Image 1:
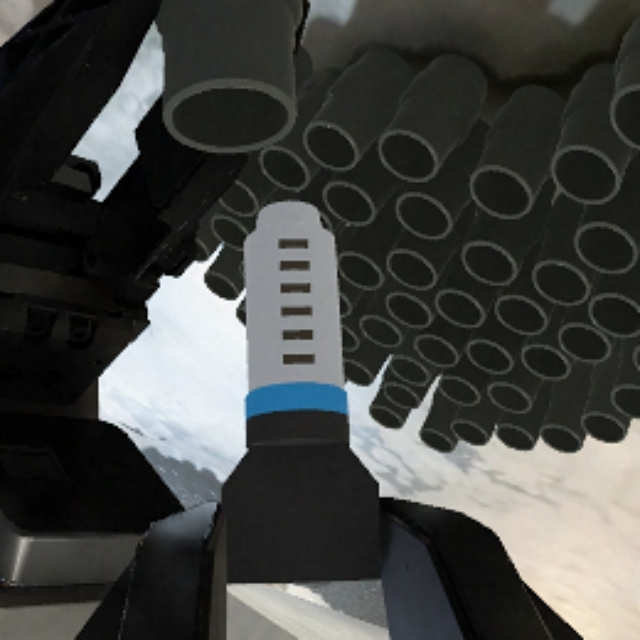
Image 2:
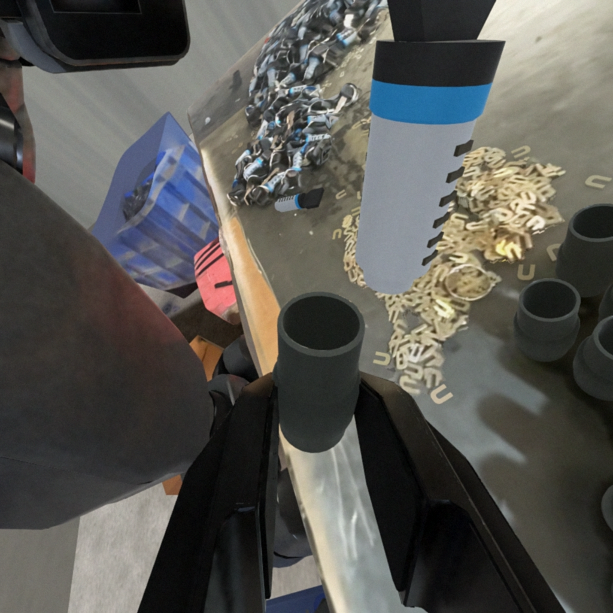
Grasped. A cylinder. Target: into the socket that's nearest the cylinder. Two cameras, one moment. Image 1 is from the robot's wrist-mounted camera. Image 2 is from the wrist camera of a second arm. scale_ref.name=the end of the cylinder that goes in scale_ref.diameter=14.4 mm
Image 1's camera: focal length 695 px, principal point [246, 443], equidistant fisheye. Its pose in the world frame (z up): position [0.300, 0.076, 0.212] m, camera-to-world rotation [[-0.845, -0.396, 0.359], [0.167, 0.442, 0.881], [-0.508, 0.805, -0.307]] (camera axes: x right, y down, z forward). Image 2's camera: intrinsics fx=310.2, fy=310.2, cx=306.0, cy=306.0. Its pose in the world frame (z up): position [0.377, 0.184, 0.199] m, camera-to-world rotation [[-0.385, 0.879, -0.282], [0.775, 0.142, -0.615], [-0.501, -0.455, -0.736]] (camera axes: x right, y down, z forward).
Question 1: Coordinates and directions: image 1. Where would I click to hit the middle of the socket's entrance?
[229, 121]

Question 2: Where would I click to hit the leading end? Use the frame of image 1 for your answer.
[288, 215]

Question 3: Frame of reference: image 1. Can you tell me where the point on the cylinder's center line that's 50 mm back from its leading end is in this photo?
[300, 527]

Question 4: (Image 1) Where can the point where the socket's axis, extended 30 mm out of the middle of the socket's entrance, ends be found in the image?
[234, 297]

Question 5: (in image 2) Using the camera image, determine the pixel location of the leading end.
[387, 279]

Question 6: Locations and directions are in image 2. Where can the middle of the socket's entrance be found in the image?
[321, 319]

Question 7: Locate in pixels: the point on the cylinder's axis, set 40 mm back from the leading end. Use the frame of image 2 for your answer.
[442, 19]

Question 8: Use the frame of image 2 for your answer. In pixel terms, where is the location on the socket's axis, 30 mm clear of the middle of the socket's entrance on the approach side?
[330, 195]

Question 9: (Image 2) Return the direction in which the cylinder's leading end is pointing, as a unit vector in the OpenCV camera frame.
[0.00, 0.75, 0.67]

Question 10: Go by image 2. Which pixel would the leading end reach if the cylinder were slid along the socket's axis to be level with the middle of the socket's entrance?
[377, 321]

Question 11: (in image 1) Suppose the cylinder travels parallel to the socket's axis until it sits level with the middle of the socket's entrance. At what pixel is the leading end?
[284, 151]

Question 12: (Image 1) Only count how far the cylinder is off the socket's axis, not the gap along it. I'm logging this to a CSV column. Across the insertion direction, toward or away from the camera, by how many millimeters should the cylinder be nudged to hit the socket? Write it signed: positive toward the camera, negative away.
10.0

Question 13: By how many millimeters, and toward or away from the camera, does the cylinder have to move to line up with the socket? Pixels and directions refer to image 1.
10.0 mm toward the camera.

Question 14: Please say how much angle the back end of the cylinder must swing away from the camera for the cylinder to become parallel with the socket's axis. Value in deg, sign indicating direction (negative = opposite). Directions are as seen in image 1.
1.2
